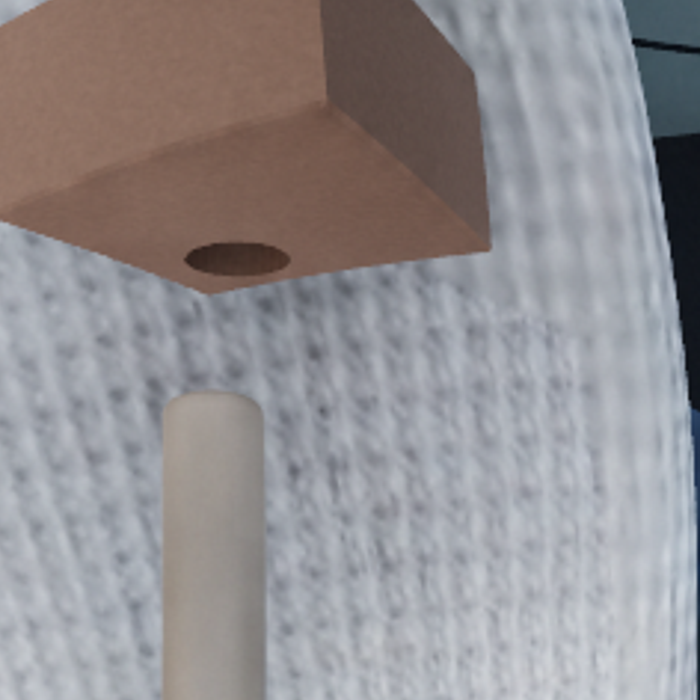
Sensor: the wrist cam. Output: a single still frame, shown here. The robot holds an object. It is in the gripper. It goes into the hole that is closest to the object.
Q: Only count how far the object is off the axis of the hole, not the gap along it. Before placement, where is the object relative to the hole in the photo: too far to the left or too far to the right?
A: It's too far to the left.

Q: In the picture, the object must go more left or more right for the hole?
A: More right

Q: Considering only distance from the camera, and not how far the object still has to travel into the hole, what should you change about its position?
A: Move it farther from the camera

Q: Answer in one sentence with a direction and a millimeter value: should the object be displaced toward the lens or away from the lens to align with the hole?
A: It should be displaced 3.8 mm away from the lens.

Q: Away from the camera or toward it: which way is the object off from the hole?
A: toward

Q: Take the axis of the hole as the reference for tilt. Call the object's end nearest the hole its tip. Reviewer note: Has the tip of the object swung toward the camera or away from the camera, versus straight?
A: The tip has swung 8° away from the camera.

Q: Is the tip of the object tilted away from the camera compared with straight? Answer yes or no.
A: yes

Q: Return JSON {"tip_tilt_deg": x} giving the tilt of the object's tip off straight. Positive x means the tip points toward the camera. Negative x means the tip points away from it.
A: {"tip_tilt_deg": -8}
